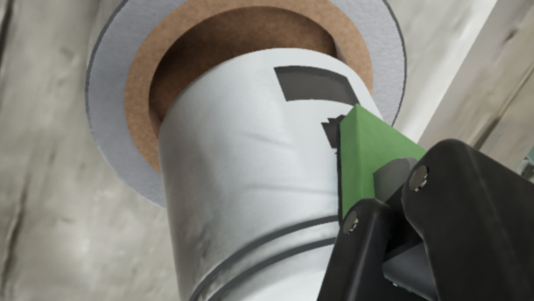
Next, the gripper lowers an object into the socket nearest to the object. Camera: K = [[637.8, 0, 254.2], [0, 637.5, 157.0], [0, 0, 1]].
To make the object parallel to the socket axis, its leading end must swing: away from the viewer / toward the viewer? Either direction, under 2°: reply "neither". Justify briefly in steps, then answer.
If it were straight, the object would be seen about 37° from end-on
It's seen about 45° from end-on
Its tail end leans 45 - 37 = 8° away from the viewer, so its leading end points toward the viewer
Answer: Away

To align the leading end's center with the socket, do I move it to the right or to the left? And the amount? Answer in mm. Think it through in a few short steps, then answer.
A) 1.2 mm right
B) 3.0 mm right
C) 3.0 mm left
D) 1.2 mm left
Leading end at (267, 138), socket at (251, 102)
Gap along the axis ≈ 21.8 mm
Pushed straight in, it lands at (255, 102)
Its miss has a component of 3.6 px to the right
Scale that way ≈ 2.92 px/mm
Offset = 3.6 / 2.92 = 1.2 mm
Answer: D
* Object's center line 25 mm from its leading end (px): (286, 197)
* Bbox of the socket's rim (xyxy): [148, 6, 350, 182]
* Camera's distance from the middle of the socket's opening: 21.9 cm
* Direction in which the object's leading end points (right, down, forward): [-0.20, -0.70, 0.69]
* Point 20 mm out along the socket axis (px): (262, 135)
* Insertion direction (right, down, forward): [-0.17, -0.59, 0.79]
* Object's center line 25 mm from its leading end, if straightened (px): (283, 188)
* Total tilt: 9°
